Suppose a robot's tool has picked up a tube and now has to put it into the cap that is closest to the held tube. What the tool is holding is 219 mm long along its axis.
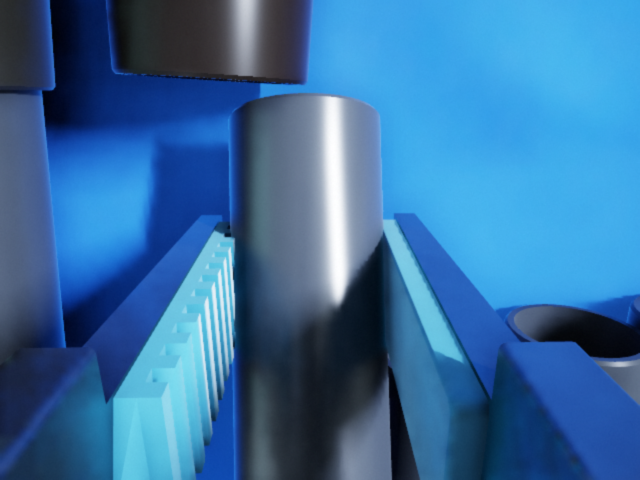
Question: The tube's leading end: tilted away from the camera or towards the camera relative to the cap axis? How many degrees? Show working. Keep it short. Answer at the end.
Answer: If it were straight, the tube would be seen about 92° from end-on
It's seen about 73° from end-on
Its rear end leans 92 - 73 = 19° towards the camera, so its leading end points away from the camera
=> away, 19 deg
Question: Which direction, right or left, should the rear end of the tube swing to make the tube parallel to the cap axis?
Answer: left
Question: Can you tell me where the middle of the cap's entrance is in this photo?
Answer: [214, 78]
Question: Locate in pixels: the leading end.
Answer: [304, 118]
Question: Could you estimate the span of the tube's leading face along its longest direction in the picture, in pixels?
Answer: 151 px
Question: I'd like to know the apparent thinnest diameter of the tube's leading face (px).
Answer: 46 px
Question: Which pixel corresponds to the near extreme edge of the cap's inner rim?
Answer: [204, 74]
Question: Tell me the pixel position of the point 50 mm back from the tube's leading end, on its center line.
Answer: [311, 422]
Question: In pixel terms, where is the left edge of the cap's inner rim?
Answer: [127, 72]
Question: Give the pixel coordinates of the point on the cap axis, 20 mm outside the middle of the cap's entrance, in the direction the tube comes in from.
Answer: [214, 204]
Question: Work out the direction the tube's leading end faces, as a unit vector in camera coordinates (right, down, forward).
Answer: [-0.03, -1.00, 0.05]
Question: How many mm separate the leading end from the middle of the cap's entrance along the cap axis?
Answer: 5.4 mm
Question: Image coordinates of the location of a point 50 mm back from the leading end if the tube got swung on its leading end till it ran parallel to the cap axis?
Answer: [292, 381]
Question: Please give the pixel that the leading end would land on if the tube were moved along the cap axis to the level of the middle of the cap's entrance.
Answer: [306, 84]
